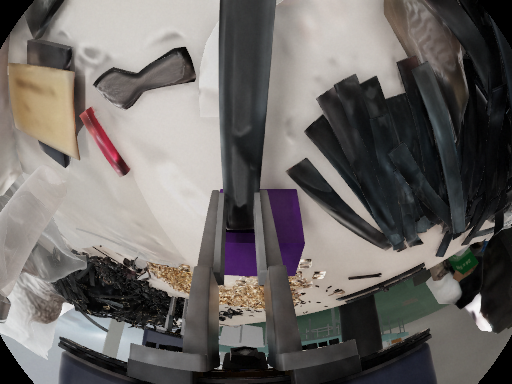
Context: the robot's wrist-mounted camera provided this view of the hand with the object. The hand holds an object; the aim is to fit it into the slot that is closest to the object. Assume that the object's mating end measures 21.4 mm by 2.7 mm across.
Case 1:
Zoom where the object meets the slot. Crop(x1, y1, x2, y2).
crop(200, 120, 330, 250)
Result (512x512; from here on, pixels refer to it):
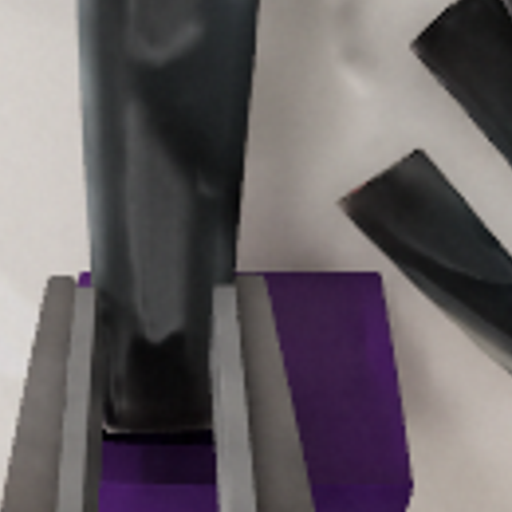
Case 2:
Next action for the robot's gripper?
Swing the object's rear end 5 deg left, pivoting on its leading end. Roll it 7 deg clockwise, as seen from its rear end. Then slide it straight in.
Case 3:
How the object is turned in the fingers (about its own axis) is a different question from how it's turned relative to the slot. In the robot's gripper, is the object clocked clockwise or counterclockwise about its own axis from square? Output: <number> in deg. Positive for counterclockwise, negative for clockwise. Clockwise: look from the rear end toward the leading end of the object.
2
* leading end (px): (162, 426)
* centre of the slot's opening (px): (161, 432)
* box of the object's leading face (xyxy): [103, 418, 221, 432]
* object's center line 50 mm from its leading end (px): (164, 204)
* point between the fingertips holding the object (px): (156, 323)
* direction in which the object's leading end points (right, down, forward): [-0.06, 0.73, 0.68]
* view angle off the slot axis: 37 deg
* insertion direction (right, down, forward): [0.03, 0.74, 0.67]
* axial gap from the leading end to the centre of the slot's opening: 1.4 mm
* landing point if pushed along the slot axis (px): (163, 430)
